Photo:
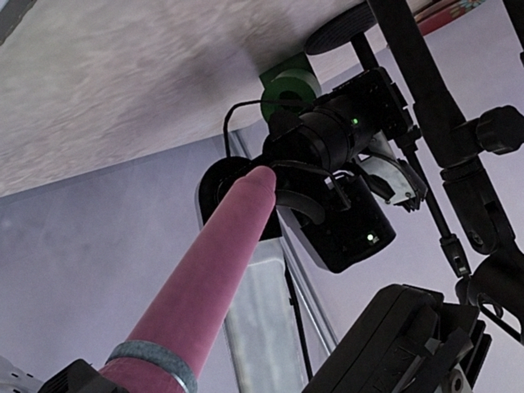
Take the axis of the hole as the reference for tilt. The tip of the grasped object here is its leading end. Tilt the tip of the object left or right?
Left
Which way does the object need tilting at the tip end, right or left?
Left
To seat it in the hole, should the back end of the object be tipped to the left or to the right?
right
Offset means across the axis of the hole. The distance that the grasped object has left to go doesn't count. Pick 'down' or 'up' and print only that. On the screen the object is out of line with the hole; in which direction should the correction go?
up
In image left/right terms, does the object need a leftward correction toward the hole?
Yes
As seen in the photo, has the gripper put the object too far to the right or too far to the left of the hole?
It has put it too far to the right.
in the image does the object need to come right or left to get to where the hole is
left
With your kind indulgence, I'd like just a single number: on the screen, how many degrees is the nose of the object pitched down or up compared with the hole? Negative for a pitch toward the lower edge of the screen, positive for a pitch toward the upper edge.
+9°
